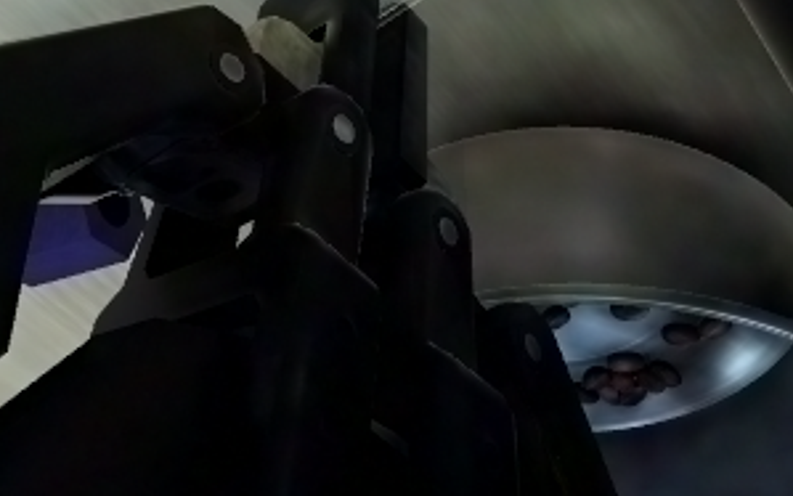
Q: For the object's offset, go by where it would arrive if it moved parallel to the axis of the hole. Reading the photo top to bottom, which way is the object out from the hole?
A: Toward the top

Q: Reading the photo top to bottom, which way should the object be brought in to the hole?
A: Toward the bottom

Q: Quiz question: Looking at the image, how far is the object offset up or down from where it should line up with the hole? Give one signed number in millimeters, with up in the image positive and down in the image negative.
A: +3.9 mm

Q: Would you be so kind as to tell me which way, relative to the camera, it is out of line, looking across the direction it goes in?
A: Toward the camera

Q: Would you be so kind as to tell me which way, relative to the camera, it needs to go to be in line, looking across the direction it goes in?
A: Away from the camera

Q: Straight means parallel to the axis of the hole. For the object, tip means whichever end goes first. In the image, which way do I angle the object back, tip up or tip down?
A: Tip up

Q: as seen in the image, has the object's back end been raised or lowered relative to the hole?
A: it's been raised.
